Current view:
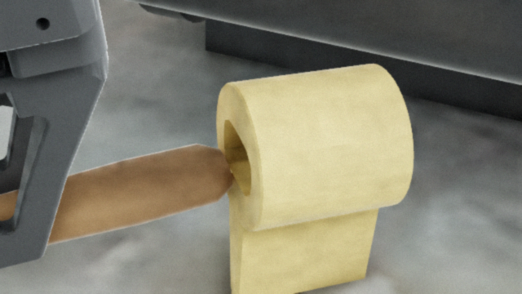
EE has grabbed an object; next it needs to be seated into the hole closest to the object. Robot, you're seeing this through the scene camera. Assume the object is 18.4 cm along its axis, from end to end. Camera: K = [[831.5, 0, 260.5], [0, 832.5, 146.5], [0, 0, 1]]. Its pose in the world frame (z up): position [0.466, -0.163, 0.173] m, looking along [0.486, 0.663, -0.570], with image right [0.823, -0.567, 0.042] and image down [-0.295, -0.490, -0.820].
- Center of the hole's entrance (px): [236, 157]
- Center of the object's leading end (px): [225, 167]
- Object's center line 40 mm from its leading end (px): [94, 200]
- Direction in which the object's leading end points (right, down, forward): [0.94, -0.24, 0.23]
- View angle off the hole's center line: 75.2°
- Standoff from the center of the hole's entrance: 0.8 mm
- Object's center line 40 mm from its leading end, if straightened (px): [92, 188]
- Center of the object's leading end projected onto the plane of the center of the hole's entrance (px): [228, 166]

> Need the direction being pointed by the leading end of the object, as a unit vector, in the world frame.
[0.96, -0.27, 0.11]

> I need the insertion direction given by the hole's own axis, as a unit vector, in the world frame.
[0.96, -0.27, 0.00]

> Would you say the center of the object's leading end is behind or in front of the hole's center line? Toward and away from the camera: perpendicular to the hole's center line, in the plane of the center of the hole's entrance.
Behind

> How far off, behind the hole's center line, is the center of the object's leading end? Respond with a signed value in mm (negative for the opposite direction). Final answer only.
12.0

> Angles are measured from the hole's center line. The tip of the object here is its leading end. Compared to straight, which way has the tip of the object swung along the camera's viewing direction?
Toward the camera

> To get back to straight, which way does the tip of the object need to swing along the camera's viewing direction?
Away from the camera

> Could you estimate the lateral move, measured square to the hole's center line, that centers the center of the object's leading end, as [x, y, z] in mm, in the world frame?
[-2.2, -7.9, 9.1]

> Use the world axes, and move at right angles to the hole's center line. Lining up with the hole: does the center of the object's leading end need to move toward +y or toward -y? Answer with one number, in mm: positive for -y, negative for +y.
7.9
